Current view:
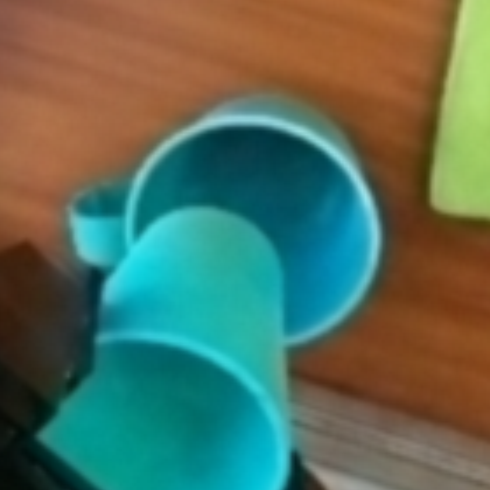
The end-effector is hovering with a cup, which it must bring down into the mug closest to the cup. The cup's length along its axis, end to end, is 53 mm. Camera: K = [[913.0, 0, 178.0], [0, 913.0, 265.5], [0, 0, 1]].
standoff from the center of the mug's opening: 27.8 mm
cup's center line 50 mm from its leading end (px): (154, 434)
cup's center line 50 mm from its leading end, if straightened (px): (149, 420)
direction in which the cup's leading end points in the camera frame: [0.19, -0.49, 0.85]

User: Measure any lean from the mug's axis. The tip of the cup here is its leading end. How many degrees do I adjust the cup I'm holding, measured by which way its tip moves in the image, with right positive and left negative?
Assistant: 1.7°

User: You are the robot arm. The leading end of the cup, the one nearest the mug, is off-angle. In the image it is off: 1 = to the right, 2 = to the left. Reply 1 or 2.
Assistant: 2
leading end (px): (207, 272)

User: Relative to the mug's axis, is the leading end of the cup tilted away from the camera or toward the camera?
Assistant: toward

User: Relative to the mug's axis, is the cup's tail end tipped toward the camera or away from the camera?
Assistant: away

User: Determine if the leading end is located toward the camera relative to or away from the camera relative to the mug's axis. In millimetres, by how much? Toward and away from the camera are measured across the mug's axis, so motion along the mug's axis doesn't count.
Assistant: toward, 3.8 mm

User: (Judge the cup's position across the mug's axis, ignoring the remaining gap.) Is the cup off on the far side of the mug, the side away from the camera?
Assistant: No
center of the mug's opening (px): (248, 240)
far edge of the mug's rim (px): (214, 335)
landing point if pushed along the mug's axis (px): (228, 217)
